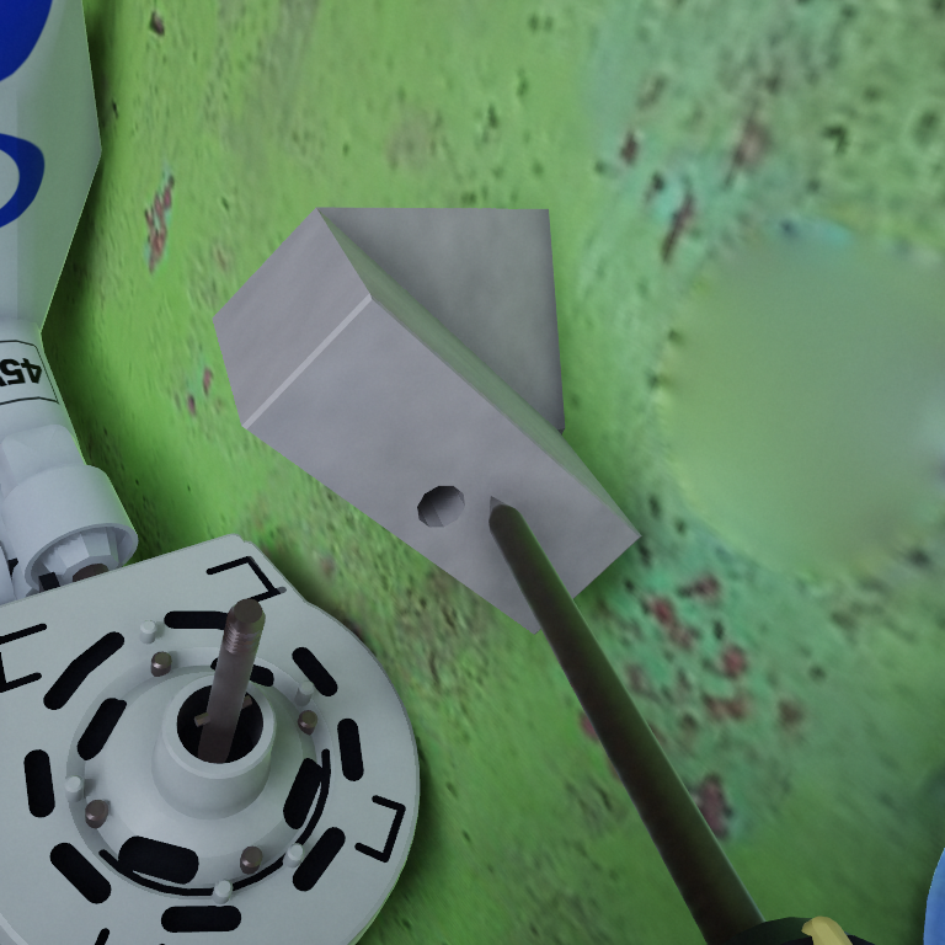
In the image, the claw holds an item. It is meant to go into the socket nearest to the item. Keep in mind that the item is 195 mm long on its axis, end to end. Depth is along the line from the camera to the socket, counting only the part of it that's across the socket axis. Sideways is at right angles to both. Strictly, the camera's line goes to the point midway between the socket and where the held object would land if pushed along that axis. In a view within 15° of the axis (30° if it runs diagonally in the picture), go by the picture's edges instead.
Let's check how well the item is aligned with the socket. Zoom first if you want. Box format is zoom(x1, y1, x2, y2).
zoom(340, 370, 610, 640)
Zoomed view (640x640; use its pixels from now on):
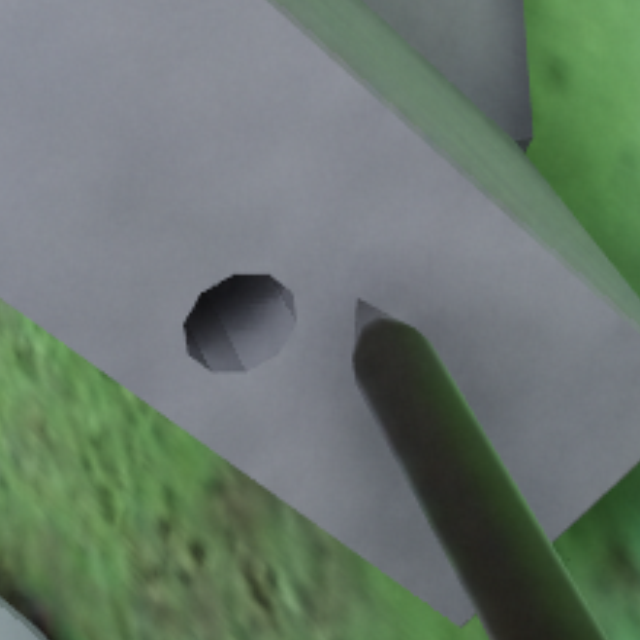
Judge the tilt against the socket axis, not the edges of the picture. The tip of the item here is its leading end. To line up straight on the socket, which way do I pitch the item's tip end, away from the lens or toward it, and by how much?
Toward the lens, 6.6°
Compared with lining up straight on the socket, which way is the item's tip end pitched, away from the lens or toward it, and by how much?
Away from the lens, 6.6°
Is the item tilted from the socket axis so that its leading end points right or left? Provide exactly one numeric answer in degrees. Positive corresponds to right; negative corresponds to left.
1.5
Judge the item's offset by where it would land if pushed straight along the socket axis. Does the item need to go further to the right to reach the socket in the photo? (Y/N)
N
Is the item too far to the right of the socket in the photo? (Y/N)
Y
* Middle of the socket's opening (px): x=240, y=323
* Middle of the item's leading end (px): x=356, y=297
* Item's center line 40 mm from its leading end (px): x=529, y=608
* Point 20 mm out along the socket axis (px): x=324, y=481
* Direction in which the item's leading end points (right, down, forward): [-0.24, -0.44, 0.87]
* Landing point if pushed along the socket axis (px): x=336, y=265
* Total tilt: 6.7°
